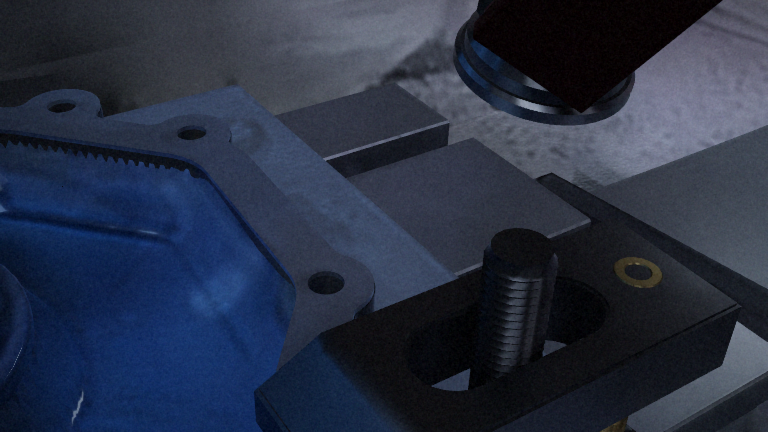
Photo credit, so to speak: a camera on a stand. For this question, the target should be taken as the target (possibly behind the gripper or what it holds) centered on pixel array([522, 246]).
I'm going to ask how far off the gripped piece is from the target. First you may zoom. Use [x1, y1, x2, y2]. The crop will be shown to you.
[310, 0, 670, 360]
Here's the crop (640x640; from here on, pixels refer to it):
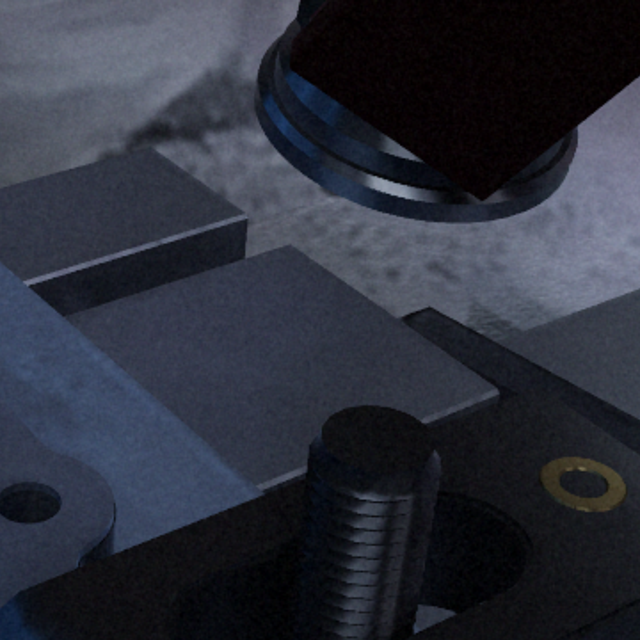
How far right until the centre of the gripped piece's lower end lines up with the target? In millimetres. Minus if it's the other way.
+1.1
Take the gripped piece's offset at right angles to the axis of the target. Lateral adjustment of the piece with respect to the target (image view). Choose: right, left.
Right
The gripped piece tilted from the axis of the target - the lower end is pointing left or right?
Left
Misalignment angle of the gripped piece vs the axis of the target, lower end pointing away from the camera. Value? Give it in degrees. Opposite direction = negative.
+9
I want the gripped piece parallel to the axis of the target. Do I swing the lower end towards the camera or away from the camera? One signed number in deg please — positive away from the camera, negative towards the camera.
-9
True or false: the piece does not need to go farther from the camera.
True
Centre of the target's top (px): (377, 438)
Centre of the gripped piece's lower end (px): (412, 119)
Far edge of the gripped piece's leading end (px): (427, 35)
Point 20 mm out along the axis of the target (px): (400, 282)
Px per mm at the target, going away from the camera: 5.3
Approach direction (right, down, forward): [-0.03, 0.82, 0.57]
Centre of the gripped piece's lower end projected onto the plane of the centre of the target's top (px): (370, 417)
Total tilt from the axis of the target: 12°
